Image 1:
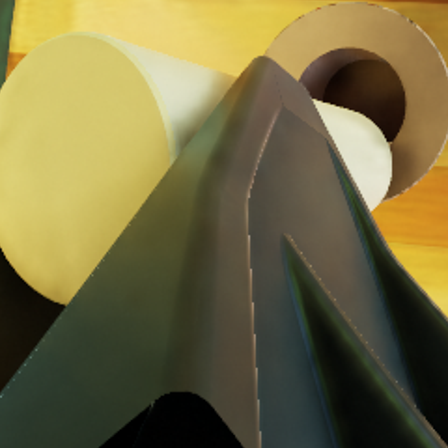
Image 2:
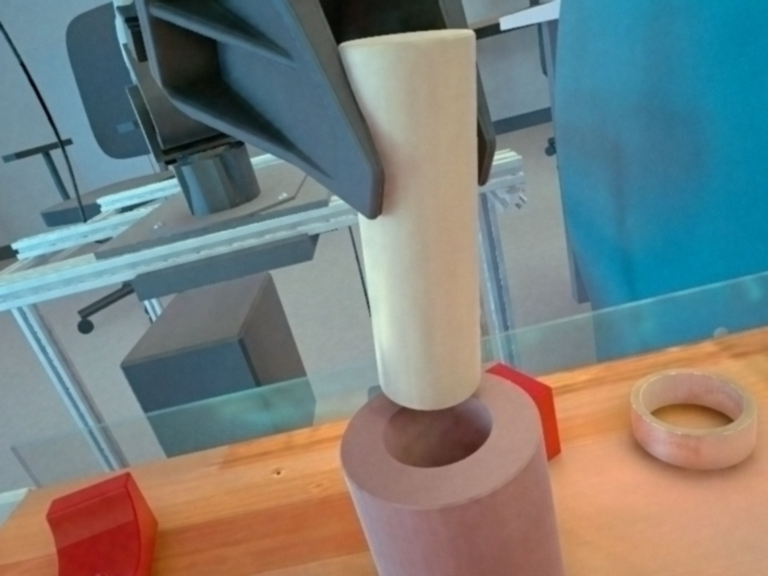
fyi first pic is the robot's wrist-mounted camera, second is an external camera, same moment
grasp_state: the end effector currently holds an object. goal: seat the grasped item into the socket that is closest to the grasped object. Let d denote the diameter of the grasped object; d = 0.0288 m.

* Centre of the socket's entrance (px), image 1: (348, 105)
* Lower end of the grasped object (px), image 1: (335, 166)
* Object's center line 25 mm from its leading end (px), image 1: (298, 168)
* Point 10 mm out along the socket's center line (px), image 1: (341, 105)
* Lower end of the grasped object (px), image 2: (429, 377)
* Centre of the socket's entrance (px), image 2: (436, 427)
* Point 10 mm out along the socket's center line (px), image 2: (428, 396)
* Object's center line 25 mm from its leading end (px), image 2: (424, 302)
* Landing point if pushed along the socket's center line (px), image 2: (433, 392)
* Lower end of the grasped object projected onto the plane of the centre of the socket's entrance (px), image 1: (339, 164)
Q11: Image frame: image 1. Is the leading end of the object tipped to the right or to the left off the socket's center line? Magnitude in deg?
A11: 8 degrees right
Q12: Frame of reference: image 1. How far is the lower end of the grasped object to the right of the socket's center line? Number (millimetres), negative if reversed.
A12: -2.4
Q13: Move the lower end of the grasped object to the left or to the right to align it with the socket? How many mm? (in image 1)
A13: 2.4 mm right
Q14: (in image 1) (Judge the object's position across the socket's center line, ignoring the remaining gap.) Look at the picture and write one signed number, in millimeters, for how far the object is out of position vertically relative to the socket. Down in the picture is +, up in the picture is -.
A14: +15.2 mm
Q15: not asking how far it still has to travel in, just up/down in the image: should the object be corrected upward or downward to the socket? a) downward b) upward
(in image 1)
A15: b
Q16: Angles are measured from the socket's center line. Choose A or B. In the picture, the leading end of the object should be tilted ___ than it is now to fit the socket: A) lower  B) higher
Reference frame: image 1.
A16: B
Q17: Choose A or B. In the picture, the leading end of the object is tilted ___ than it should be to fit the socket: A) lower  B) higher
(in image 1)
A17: A
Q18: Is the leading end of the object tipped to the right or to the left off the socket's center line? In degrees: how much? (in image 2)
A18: 8 degrees left
